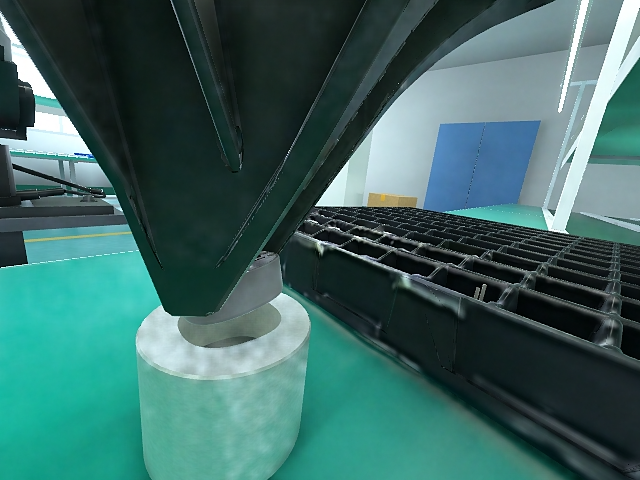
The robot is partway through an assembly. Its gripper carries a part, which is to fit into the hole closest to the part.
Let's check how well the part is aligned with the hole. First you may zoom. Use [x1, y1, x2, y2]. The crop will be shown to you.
[110, 240, 300, 430]
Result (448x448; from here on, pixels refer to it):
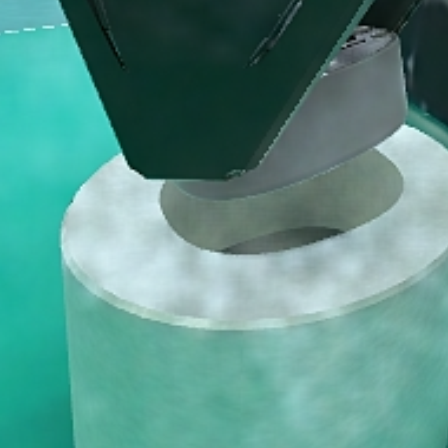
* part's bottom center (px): (296, 144)
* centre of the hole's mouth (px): (288, 183)
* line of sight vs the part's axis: 70°
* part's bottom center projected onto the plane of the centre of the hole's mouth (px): (294, 200)
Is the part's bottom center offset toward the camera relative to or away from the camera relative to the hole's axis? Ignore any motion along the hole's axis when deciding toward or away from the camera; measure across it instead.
toward
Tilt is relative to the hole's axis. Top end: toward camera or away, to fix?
toward
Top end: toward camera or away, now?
away
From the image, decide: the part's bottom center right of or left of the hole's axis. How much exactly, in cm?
0.08 cm right
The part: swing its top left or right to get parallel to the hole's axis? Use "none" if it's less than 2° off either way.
right
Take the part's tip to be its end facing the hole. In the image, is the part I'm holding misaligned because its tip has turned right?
Yes
